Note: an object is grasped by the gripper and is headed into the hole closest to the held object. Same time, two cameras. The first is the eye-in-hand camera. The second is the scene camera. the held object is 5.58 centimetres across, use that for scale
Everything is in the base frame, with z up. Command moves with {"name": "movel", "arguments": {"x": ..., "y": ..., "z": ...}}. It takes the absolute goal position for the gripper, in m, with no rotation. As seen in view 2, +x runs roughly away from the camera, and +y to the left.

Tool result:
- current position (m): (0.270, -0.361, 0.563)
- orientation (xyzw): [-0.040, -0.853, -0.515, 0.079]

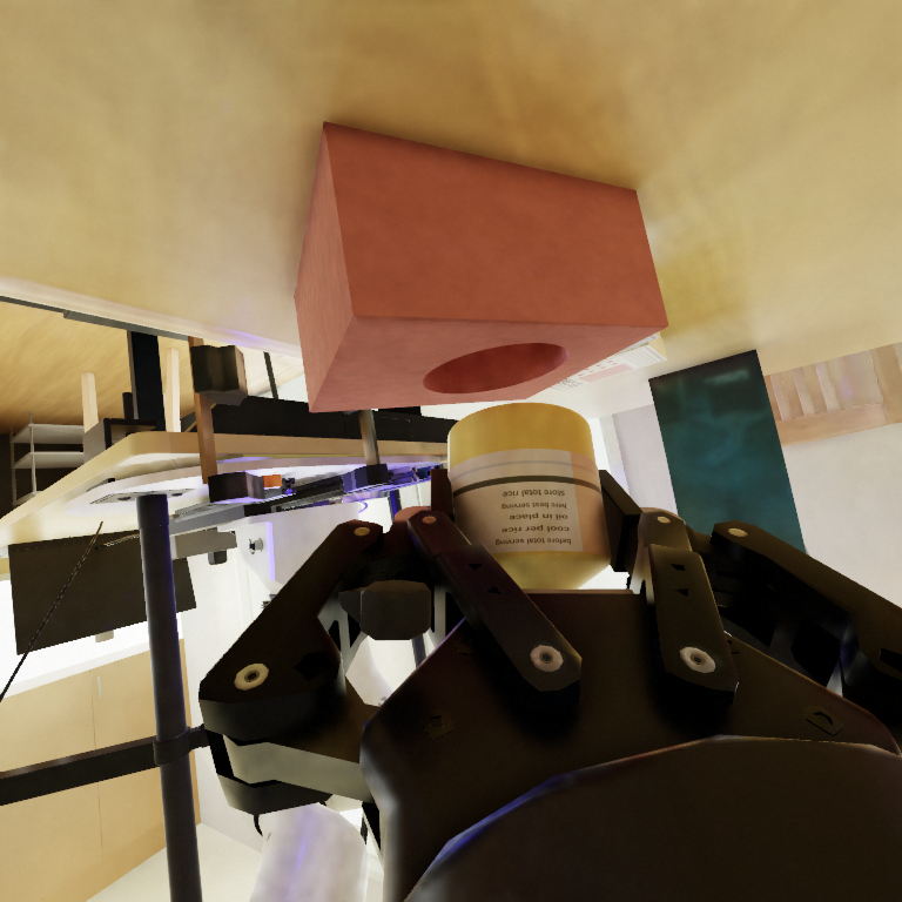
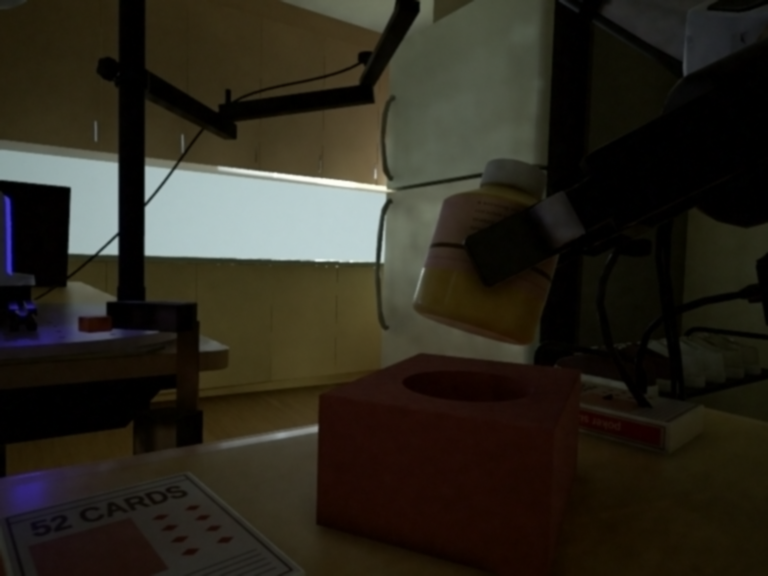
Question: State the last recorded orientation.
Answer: [-0.040, -0.853, -0.515, 0.079]
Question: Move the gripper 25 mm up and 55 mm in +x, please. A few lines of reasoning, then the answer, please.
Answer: Now at (0.270, -0.361, 0.563)
Move by (0.055, 0.000, 0.025)
x: 0.270 + 0.055 = 0.325
y: -0.361 + 0.000 = -0.361
z: 0.563 + 0.025 = 0.588
Answer: {"name": "movel", "arguments": {"x": 0.325, "y": -0.361, "z": 0.588}}
